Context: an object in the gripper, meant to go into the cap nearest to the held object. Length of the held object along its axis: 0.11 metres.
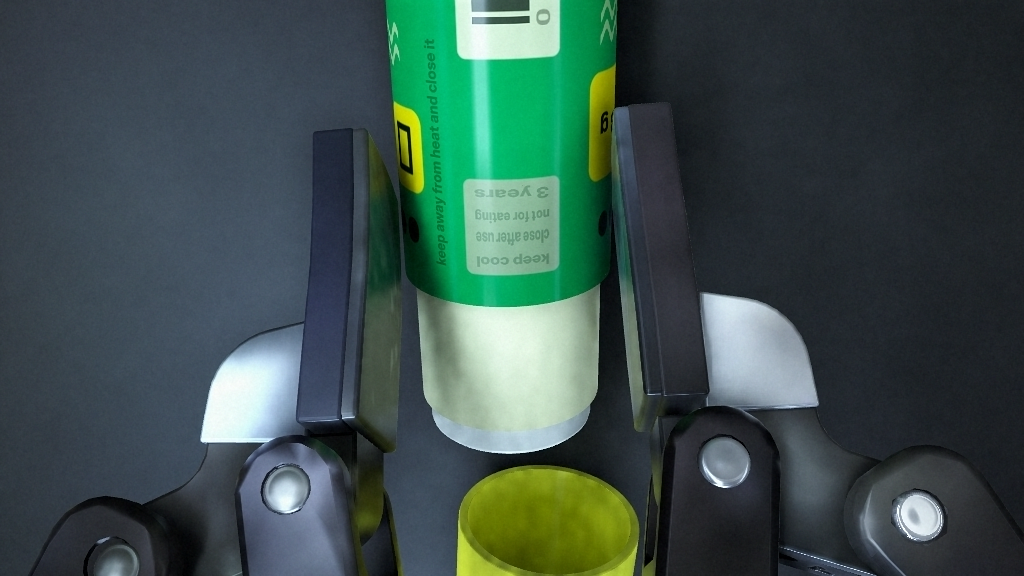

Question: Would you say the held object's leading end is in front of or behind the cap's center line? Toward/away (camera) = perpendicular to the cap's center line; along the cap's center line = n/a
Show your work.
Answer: Leading end at (511, 410), cap at (549, 517)
Gap along the axis ≈ 21.9 mm
Pushed straight in, it lands at (503, 522)
Its miss has a component of 9.7 px toward the viewer
Scale that way ≈ 3.79 px/mm
Offset = 9.7 / 3.79 = 2.6 mm
So: in front

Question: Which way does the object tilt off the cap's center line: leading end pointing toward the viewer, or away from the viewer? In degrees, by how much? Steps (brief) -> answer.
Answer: If it were straight, the object would be seen about 58° from end-on
It's seen about 58° from end-on
Its back end leans 58 - 58 = 0°
So: 0°

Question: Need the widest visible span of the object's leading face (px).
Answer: 157

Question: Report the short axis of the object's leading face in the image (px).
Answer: 84

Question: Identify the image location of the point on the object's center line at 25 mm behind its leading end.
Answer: (507, 264)

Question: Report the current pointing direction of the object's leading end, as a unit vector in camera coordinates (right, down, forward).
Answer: [0.02, 0.91, 0.41]

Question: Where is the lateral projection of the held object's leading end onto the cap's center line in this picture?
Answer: (559, 406)

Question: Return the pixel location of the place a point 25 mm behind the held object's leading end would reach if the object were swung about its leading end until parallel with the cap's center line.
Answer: (521, 264)
